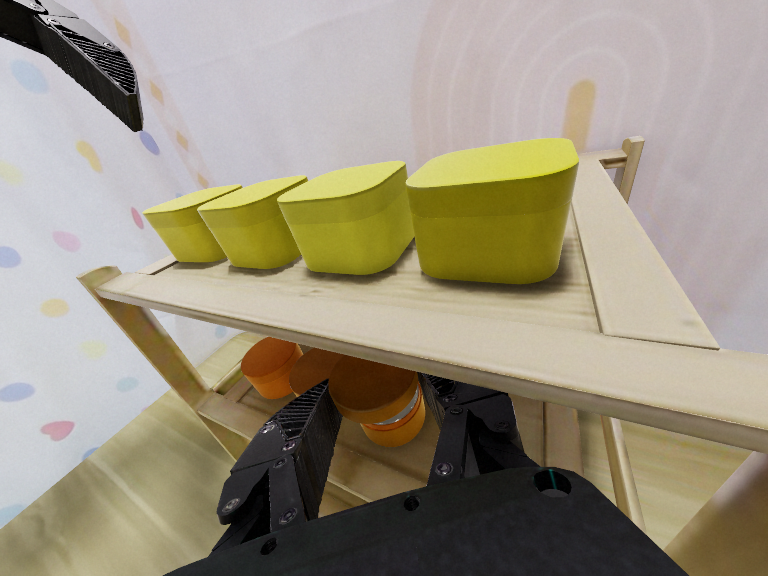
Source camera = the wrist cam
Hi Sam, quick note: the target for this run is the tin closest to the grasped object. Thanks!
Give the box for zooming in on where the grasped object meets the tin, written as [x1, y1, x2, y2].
[270, 310, 520, 560]
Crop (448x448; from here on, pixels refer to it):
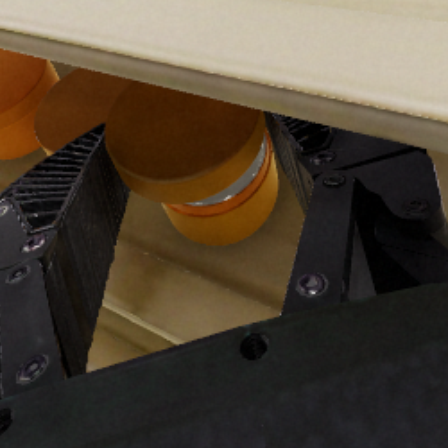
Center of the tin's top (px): (205, 144)
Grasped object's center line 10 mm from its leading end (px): (181, 110)

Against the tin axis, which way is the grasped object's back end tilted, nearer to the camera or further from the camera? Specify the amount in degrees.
Further, 4°
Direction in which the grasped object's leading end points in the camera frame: [0.23, 0.84, 0.49]
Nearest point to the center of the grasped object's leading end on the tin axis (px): (186, 91)
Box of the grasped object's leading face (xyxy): [114, 74, 265, 204]
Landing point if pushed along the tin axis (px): (209, 184)
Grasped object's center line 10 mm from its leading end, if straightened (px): (181, 112)
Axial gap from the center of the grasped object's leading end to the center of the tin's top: 32.9 mm
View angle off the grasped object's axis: 42°
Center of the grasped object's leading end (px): (189, 130)
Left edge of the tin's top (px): (147, 169)

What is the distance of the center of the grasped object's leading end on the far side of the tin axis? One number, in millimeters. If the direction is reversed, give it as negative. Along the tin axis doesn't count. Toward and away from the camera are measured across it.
-16.7
